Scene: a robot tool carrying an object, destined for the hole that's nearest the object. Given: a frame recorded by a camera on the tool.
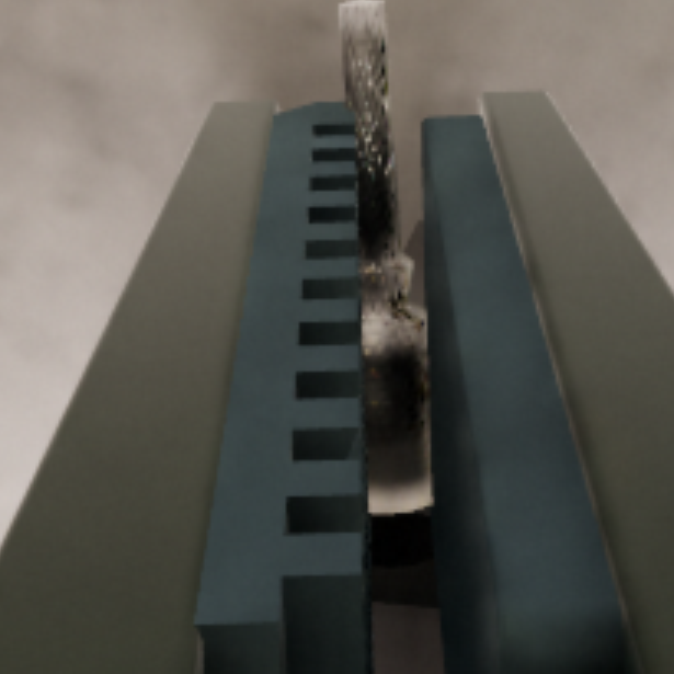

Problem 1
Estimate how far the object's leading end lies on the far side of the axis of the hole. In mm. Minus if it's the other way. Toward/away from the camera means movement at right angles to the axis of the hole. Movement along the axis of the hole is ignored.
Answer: -3
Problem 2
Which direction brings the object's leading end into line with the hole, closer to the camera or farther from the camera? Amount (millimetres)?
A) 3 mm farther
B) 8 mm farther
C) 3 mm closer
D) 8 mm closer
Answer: A
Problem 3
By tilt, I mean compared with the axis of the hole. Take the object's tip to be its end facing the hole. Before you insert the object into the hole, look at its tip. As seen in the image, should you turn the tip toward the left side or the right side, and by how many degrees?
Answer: The left side, 3 degrees
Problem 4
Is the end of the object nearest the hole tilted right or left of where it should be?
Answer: right
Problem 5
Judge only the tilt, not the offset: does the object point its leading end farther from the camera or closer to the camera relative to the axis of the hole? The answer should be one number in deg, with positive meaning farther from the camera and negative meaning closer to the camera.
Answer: -5
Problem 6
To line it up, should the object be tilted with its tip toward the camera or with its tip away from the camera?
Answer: Tilt it 5° with its tip away from the camera.
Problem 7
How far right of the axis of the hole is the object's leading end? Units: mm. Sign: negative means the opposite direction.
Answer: 0
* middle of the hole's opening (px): (390, 537)
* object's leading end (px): (392, 505)
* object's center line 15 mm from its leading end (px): (375, 234)
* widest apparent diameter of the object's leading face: 105 px
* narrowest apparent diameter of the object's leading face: 43 px
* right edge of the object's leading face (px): (444, 503)
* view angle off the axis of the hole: 60 deg
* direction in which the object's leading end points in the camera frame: [0.06, 0.96, 0.28]
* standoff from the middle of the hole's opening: 4 mm
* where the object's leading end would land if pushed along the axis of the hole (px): (392, 564)
